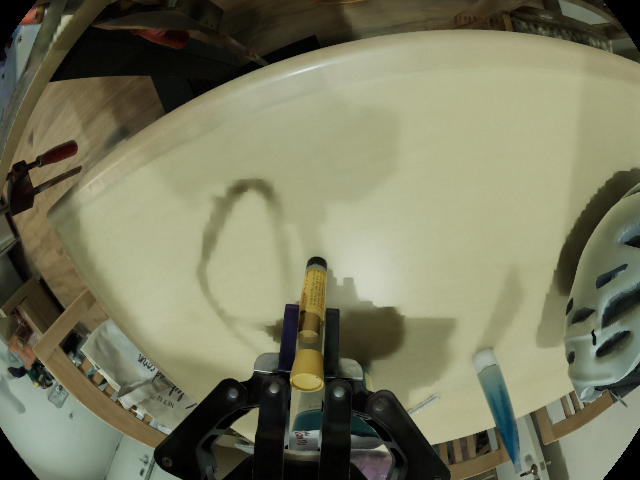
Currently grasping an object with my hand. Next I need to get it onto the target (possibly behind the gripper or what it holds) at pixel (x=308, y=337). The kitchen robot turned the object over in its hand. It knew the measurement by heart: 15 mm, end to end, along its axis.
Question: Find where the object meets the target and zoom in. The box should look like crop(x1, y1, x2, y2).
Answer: crop(270, 320, 370, 420)
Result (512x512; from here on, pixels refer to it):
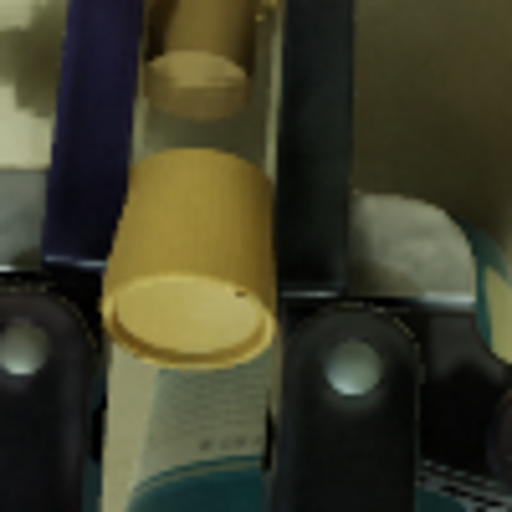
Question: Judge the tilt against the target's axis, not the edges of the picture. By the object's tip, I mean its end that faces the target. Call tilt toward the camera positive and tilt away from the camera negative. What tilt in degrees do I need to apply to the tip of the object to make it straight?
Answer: +6.8°
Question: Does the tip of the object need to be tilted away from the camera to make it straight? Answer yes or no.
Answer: no
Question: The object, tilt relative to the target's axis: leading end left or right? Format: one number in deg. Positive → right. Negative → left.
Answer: -1.2
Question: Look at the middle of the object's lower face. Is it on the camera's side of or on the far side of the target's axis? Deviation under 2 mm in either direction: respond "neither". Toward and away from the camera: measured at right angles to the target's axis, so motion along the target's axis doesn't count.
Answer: neither
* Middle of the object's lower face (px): [198, 198]
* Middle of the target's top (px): [195, 87]
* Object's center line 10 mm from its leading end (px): [191, 280]
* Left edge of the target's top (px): [138, 80]
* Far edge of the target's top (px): [191, 120]
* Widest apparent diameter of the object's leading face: 162 px
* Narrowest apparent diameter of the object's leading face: 99 px
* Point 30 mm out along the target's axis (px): [162, 346]
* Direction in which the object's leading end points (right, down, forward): [0.03, -0.40, 0.92]
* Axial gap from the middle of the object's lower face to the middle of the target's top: 13 mm
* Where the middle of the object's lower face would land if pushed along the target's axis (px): [210, 90]
